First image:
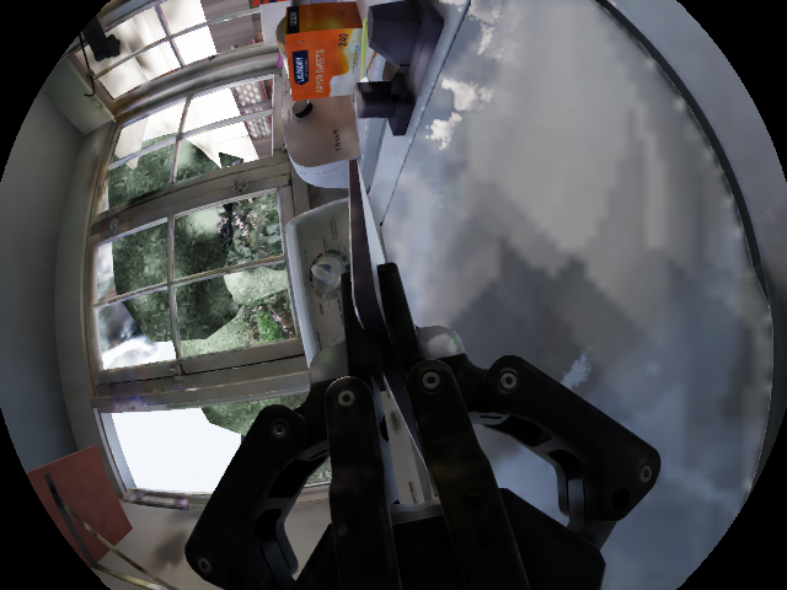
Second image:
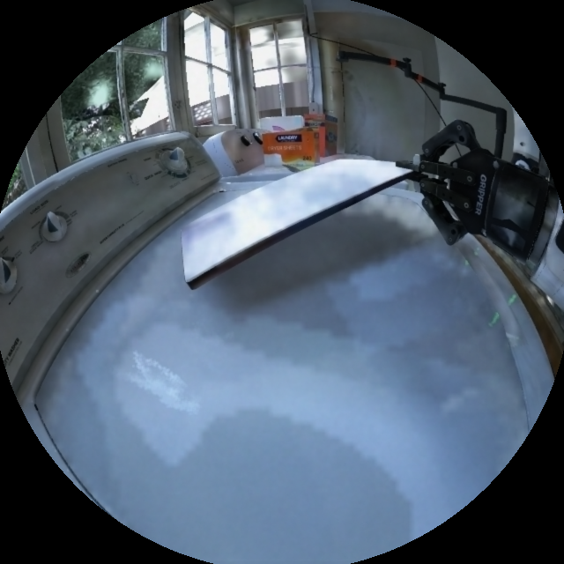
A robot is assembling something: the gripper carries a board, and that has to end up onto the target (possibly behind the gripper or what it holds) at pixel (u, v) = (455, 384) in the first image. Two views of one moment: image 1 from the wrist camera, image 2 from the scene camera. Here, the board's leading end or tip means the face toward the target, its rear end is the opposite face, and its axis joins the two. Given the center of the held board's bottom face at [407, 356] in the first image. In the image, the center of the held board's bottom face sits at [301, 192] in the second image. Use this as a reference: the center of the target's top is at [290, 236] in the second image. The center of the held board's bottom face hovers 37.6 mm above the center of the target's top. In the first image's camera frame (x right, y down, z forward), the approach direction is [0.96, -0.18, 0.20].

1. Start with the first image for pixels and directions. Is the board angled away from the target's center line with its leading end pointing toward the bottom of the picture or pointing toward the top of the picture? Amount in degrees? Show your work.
Leading end at [407, 356]
10 mm back along its center line: [395, 359]
If it were straight, that would be at [395, 359]
The difference has a component of 0.2 px toward the top of the picture
At about 1.25 px/mm, that's 0.2 / 1.25 = 0.2 mm
Its rear end leans asin(0.2 / 10) = 1° that way, so its leading end points toward the bottom of the picture
Answer: Down, 1°
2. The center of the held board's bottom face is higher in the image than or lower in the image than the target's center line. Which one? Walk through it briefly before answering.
Leading end at [407, 356], target at [455, 384]
Gap along the axis ≈ 37.6 mm
Pushed straight on, it lands at [450, 346]
Its miss has a component of 38.7 px toward the top of the picture
Scale that way ≈ 1.17 px/mm
Offset = 38.7 / 1.17 = 33.1 mm
Answer: Higher
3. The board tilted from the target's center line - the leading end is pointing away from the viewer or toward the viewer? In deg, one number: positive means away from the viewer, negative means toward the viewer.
-13
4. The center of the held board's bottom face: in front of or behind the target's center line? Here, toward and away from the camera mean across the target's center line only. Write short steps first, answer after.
The first image: leading end at [407, 356], target at [455, 384]
The second image: leading end at [301, 192], target at [290, 236]
Let g be the gap along the axis, d the offset away from the first image's camera, and s the offset downward in the first image
s ≈ -33.1 mm
In the first image it looks 29.9 mm out along the axis: 0.94 g + 0.33 d + 0.02 s = 29.9
In the second image it looks 15.4 mm across the axis (right is positive): -1.0 d - 0.02 s = 15.4
Solving: g = 37.7 mm, d = -14.7 mm
Answer: In front
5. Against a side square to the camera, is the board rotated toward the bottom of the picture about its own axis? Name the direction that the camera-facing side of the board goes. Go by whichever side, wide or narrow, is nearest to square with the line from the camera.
No
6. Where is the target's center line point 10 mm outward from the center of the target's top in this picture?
[444, 388]
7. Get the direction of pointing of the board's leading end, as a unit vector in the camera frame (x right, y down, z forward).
[0.97, -0.24, -0.02]
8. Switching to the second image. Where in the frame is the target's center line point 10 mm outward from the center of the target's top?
[290, 227]
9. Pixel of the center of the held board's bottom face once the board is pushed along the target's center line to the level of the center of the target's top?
[302, 222]
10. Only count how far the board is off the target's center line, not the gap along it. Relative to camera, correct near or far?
Near
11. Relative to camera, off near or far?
Far
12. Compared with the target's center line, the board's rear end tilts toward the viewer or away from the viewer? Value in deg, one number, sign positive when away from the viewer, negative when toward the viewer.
+1
